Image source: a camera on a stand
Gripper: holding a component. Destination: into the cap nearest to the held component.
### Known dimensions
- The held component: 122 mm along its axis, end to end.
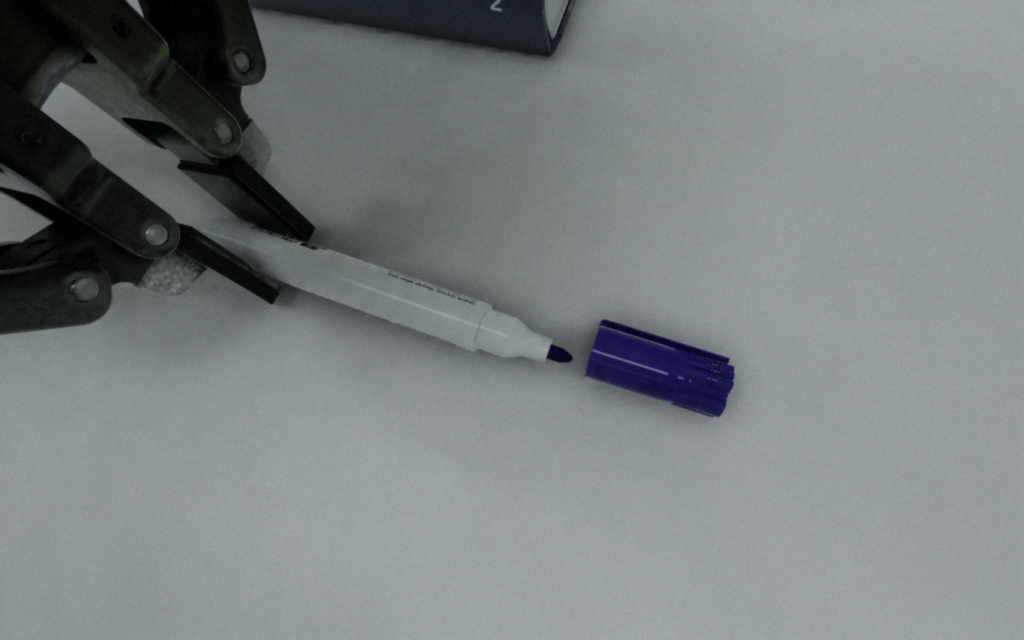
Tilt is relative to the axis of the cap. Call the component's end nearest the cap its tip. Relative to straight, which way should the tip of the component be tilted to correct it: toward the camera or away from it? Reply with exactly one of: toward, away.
toward
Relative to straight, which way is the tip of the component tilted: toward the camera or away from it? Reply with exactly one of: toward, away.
away
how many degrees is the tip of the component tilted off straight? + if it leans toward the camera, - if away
-5°
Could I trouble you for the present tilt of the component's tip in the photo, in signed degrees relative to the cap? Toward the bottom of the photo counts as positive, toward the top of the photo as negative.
+2°
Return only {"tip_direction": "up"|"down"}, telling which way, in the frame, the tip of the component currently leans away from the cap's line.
{"tip_direction": "down"}
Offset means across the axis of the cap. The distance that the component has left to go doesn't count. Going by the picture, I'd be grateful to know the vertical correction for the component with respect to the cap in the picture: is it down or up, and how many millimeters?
Up, 4.1 mm
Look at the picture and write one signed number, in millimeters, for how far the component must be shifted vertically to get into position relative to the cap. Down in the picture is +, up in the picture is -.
-4.1 mm
